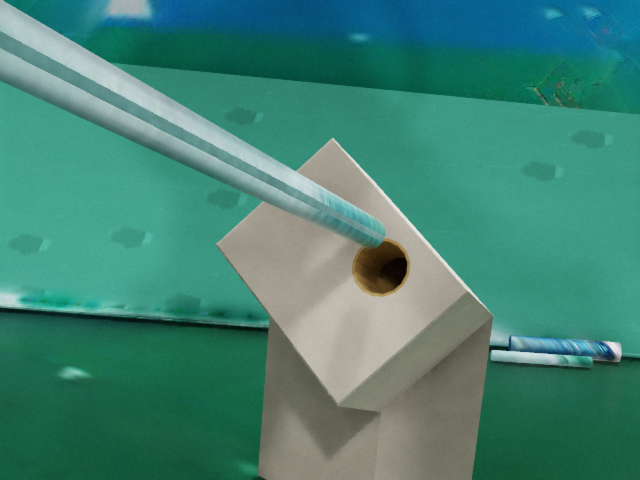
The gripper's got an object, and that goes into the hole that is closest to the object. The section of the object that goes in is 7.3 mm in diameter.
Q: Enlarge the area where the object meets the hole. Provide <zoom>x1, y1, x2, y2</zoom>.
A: <zoom>290, 140, 480, 330</zoom>
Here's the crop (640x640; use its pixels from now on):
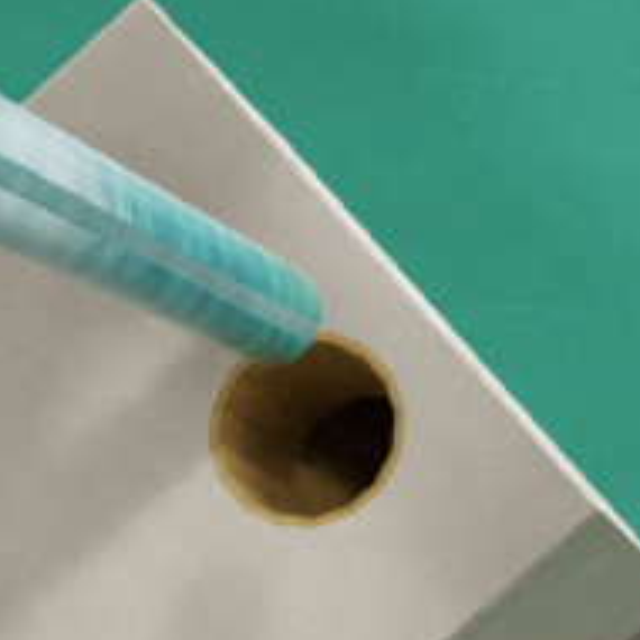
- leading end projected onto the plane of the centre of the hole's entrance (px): (285, 326)
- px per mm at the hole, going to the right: 13.7
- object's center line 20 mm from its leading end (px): (180, 266)
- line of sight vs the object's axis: 19°
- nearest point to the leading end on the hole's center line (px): (292, 418)
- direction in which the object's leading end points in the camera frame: [0.35, 0.15, 0.93]
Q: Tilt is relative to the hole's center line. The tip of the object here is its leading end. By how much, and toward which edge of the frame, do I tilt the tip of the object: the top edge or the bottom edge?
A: 4° toward the bottom edge
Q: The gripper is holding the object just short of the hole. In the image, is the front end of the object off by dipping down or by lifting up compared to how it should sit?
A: up
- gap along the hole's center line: 3.8 mm
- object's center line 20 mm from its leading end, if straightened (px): (187, 244)
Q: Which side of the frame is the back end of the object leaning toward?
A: Left
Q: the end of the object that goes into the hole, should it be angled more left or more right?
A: left
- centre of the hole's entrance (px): (305, 428)
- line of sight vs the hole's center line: 19°
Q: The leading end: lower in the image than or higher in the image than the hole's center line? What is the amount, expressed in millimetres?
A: 7.6 mm higher
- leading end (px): (271, 314)
